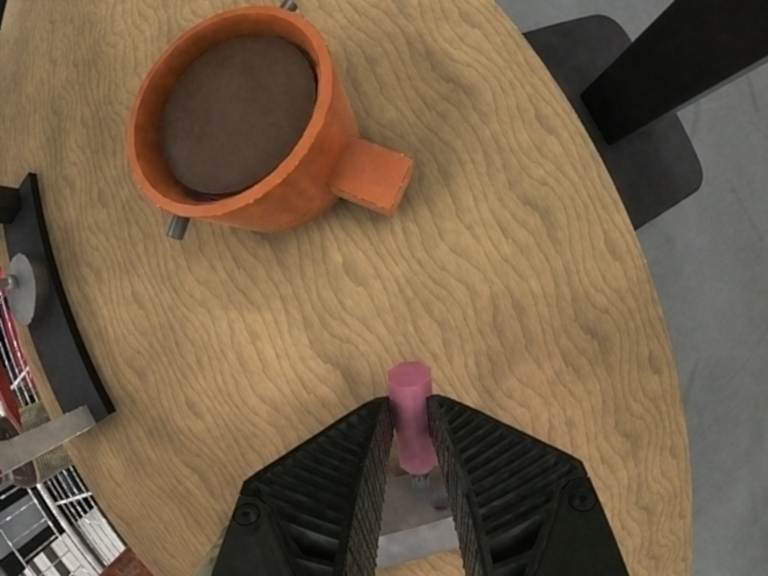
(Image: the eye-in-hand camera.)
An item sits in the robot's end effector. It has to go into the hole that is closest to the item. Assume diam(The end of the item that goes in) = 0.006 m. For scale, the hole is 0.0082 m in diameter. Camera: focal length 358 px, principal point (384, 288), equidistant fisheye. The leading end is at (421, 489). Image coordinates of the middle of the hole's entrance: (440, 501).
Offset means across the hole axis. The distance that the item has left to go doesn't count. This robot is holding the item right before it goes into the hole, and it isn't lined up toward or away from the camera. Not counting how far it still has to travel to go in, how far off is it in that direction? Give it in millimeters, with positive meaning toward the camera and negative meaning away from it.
-5.0 mm

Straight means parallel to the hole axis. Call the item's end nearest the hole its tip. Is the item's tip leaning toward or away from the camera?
It's leaning toward the camera.

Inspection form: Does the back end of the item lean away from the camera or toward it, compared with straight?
The back end leans 5° away from the camera.

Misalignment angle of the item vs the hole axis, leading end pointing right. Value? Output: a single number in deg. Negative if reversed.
1

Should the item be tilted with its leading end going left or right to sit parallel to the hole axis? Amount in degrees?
left, 1°

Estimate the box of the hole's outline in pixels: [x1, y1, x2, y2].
[429, 491, 451, 510]

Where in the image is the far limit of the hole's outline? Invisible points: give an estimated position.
(440, 491)

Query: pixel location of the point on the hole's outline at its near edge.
(441, 510)

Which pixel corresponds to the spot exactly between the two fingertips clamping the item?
(412, 403)

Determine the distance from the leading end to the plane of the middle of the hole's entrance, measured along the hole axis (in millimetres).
1.1 mm

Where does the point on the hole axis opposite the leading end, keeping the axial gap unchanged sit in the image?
(440, 499)

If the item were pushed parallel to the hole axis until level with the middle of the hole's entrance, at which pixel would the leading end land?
(421, 491)
